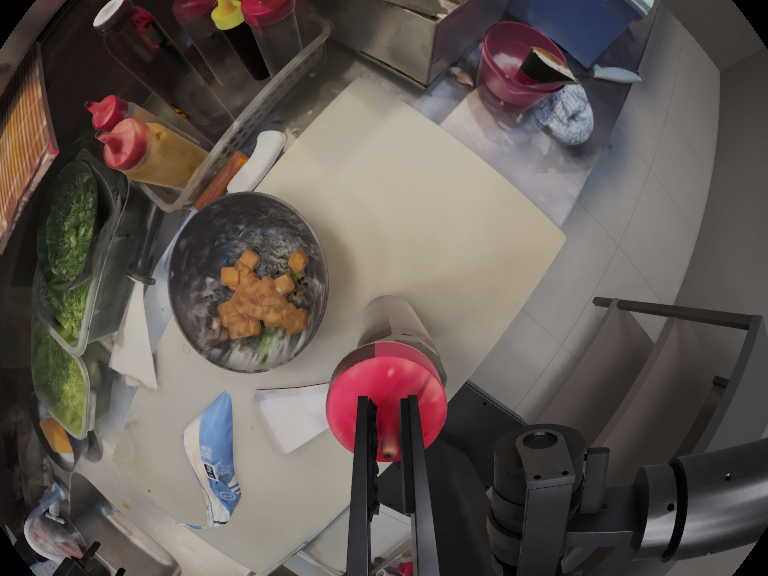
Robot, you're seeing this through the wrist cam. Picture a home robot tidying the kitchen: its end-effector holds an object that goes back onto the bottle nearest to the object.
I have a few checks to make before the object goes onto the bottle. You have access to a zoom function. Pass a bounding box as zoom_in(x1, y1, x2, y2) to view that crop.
zoom_in(300, 300, 510, 510)
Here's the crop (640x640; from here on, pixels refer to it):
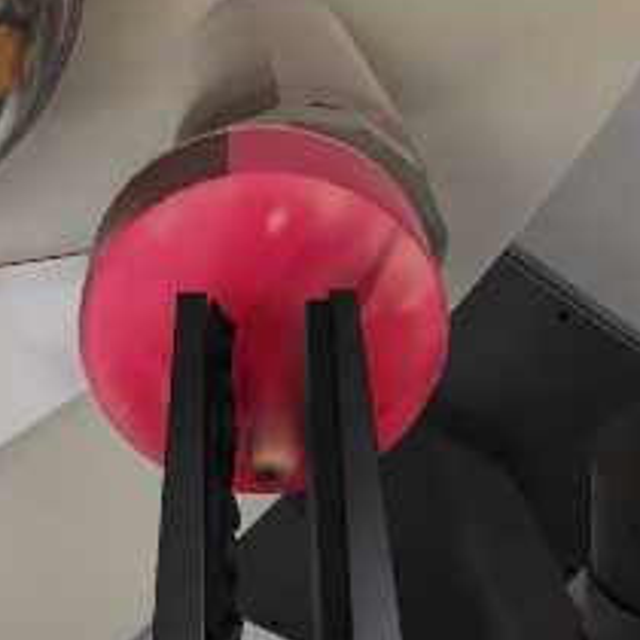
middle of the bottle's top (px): [309, 257]
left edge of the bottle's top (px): [169, 277]
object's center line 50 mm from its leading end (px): [270, 438]
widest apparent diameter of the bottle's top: 279 px
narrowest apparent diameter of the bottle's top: 256 px
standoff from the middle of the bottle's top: 16.8 mm
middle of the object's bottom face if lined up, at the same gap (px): [316, 289]
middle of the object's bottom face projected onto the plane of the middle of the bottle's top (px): [257, 259]

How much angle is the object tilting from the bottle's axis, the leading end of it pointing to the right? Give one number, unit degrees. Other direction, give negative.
+0.3
